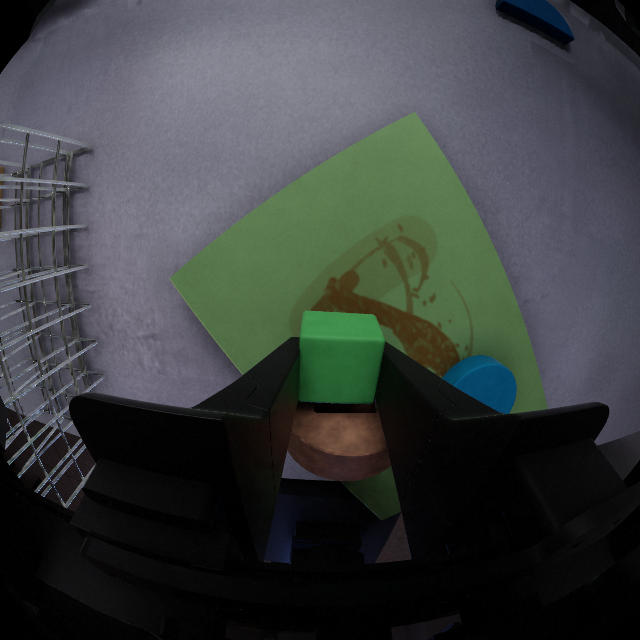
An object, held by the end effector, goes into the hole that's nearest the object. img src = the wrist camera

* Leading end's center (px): [334, 387]
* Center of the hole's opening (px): [348, 392]
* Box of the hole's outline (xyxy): [313, 374, 386, 412]
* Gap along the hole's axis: 6.2 mm
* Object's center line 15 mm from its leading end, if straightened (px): [337, 358]
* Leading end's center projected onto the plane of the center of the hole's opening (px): [334, 398]
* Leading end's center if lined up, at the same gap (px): [350, 382]
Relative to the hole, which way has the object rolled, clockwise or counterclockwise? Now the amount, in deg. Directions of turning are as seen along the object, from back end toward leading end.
0 degrees
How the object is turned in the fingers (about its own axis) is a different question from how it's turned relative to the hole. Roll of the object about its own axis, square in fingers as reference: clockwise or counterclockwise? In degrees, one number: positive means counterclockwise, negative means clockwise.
-1
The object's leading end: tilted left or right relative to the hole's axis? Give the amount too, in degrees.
1 degree left
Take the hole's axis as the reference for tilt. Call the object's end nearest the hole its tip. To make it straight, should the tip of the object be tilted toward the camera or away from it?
The tip should be tilted 10° away from the camera.
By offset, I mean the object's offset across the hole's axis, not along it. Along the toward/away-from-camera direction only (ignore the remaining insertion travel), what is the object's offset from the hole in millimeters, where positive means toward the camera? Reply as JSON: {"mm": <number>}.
{"mm": 3.5}
